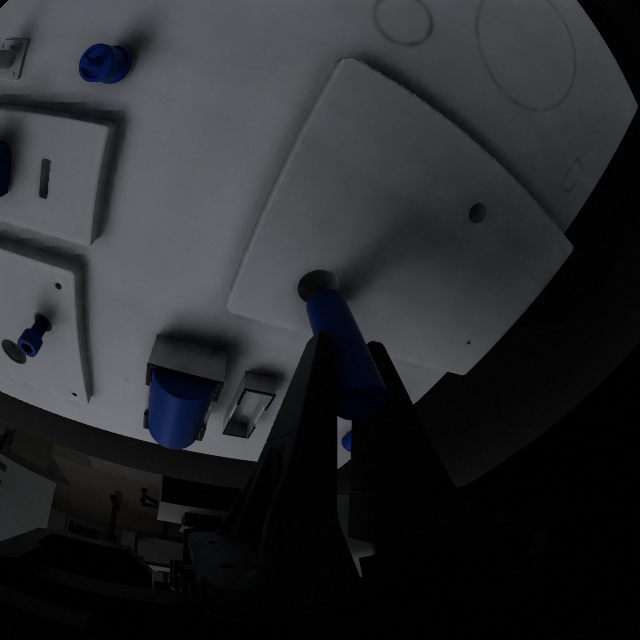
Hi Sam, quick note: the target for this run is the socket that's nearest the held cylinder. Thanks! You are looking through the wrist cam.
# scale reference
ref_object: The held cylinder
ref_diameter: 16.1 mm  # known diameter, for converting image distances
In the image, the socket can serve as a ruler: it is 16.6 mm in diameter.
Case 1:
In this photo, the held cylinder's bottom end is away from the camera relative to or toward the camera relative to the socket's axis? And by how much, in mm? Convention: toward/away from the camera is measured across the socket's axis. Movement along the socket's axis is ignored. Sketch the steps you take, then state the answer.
Leading end at [325, 305], socket at [318, 287]
Gap along the axis ≈ 4.8 mm
Pushed straight in, it lands at [324, 298]
Its miss has a component of 11.2 px away from the camera
Scale that way ≈ 1.99 px/mm
Offset = 11.2 / 1.99 = 5.6 mm
So: 5.6 mm away
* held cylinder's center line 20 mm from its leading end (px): [338, 338]
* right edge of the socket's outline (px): [339, 282]
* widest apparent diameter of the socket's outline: 42 px
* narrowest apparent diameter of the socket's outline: 34 px
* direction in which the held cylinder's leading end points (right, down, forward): [-0.20, -0.61, 0.77]
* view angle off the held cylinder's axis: 38 deg
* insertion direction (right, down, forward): [-0.14, -0.64, 0.75]
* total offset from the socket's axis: 5.8 mm
